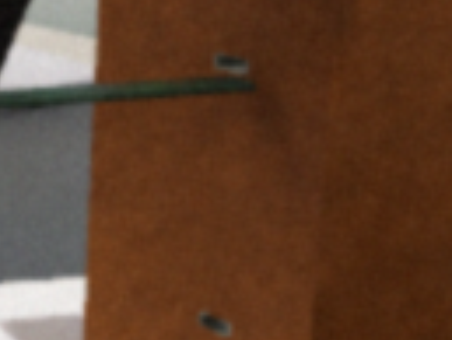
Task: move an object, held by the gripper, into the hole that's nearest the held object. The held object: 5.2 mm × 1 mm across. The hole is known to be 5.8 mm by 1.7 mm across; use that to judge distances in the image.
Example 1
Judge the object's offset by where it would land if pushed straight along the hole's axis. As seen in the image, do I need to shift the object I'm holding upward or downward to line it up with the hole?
upward
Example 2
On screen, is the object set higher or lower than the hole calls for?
lower
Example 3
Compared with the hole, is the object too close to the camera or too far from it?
Too close
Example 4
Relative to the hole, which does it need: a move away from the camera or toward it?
away
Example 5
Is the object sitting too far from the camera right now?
No
